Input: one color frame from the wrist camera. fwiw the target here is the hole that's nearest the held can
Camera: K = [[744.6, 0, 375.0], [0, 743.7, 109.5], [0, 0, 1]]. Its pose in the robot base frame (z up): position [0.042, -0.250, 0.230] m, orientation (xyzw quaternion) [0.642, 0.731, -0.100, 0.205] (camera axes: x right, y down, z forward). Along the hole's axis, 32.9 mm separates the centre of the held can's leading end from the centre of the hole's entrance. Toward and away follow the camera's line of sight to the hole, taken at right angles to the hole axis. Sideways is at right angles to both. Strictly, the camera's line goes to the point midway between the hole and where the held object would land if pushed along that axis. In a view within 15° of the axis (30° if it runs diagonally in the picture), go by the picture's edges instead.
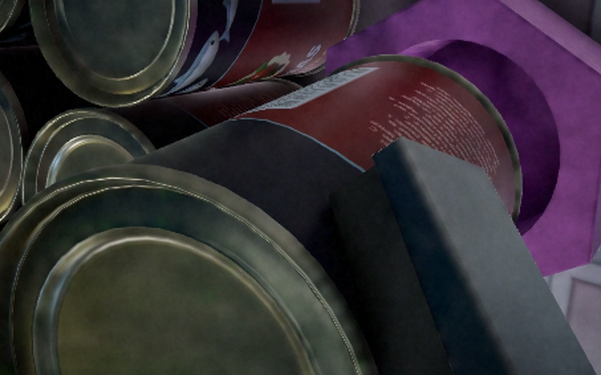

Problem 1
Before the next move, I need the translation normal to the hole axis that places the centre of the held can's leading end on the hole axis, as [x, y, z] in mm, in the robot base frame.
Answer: [-0.5, -0.1, 0.0]
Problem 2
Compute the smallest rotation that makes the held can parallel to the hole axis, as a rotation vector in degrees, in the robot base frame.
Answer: [6, -5, 0]
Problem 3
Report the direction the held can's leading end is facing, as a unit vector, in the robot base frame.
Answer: [-0.08, -0.10, -0.99]
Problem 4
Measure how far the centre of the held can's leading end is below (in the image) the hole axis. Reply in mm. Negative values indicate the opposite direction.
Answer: 0.4
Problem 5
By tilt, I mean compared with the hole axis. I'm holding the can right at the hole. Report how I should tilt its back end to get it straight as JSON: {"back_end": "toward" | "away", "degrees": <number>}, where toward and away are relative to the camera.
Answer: {"back_end": "away", "degrees": 1.9}
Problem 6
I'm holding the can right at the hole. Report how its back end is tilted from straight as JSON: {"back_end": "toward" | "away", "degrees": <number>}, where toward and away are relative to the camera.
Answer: {"back_end": "toward", "degrees": 1.9}
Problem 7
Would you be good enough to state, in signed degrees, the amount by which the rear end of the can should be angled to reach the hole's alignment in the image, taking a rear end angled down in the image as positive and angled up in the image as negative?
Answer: -7.0°
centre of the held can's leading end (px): [398, 175]
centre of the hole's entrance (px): [449, 149]
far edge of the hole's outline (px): [362, 191]
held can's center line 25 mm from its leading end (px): [357, 214]
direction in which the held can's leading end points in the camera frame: [0.35, -0.21, 0.91]
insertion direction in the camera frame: [0.43, -0.12, 0.90]
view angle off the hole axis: 22.2 deg
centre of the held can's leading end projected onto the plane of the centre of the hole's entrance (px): [449, 151]
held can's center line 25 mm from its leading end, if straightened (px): [346, 201]
